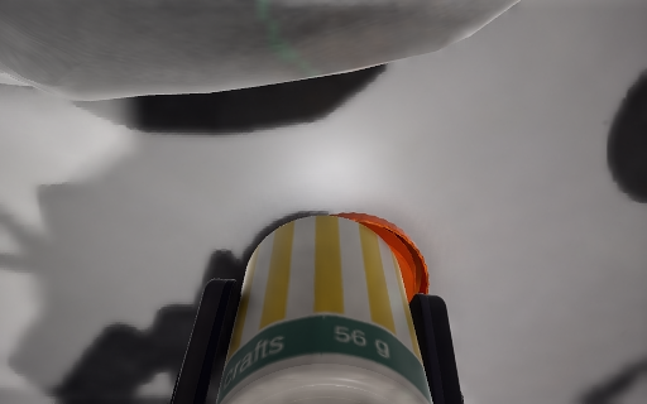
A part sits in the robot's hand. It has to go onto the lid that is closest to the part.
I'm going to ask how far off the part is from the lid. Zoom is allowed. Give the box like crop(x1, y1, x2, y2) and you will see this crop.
crop(100, 70, 420, 390)
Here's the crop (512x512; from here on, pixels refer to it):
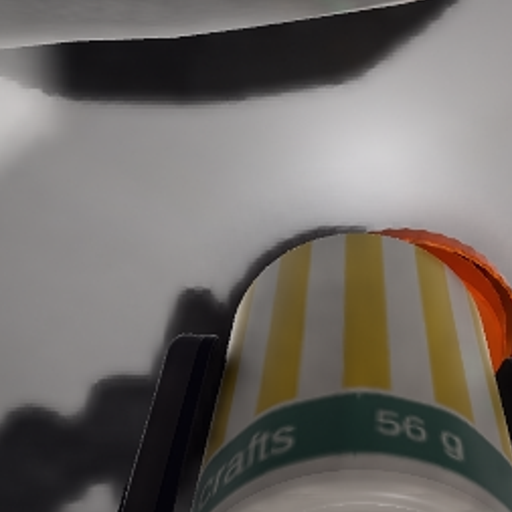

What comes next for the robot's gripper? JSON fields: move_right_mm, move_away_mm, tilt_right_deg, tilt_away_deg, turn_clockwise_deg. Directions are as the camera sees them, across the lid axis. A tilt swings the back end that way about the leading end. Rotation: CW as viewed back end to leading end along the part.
{"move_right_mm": 7.8, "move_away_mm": 7.7, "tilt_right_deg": 0, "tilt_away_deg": 7, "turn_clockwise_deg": 0}

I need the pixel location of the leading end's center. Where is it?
(357, 351)

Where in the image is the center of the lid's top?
(399, 357)

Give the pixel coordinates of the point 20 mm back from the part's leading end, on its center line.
(358, 420)

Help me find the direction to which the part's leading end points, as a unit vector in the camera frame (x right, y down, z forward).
[0.00, -0.29, 0.96]

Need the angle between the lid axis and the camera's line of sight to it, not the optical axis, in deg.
38

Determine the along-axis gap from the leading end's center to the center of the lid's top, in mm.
7

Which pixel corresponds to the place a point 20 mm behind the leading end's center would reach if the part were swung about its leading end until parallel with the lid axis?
(359, 432)

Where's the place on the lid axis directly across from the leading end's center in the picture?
(402, 381)

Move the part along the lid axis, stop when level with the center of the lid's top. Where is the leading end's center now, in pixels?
(357, 328)
